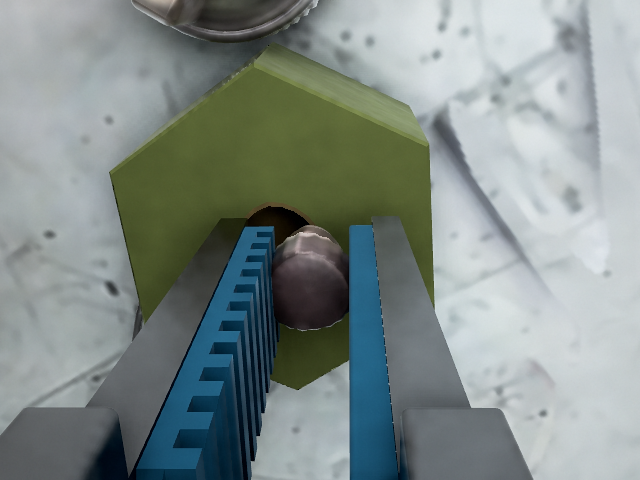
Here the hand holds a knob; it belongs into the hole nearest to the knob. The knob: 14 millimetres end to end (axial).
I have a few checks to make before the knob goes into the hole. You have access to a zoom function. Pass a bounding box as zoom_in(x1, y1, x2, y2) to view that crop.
zoom_in(190, 120, 450, 380)
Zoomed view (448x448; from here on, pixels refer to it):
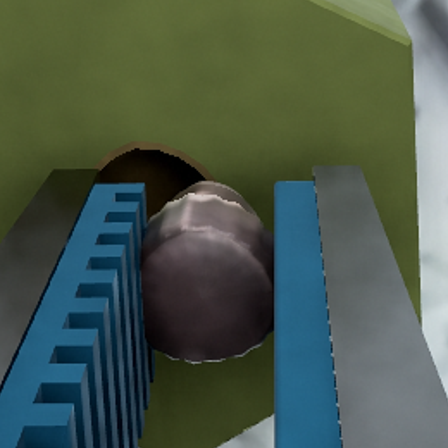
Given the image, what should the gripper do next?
Shift the knob 5.3 mm to the left and 3.6 mm further from the camera. Then slide it straight in.
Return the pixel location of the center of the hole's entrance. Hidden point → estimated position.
[151, 215]
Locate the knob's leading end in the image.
[211, 220]
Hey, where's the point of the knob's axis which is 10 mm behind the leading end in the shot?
[205, 272]
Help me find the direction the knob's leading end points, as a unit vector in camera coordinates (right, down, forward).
[0.03, -0.39, 0.92]
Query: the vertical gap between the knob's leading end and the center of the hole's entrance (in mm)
7.2 mm
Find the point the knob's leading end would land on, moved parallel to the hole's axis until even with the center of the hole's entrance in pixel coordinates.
[214, 188]
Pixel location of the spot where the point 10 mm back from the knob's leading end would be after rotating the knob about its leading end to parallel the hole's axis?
[206, 272]
